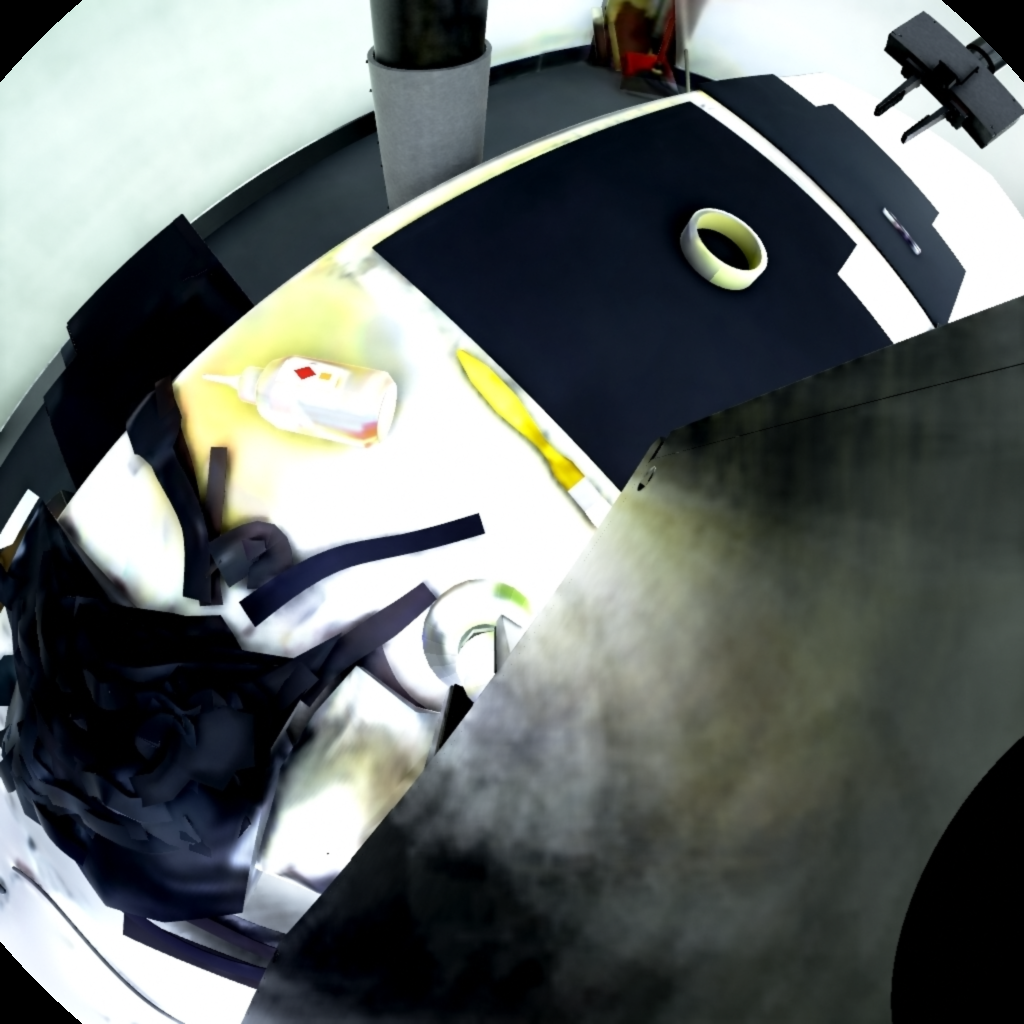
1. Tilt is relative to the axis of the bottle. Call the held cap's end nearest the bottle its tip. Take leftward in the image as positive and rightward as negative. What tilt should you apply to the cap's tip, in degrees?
-11°
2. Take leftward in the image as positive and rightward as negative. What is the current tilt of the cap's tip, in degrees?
11°
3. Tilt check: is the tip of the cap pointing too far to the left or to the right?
left
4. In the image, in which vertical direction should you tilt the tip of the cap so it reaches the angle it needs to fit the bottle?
Down
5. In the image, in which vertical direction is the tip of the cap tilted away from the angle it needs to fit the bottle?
Up
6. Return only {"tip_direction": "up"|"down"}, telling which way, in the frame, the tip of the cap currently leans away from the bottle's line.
{"tip_direction": "up"}
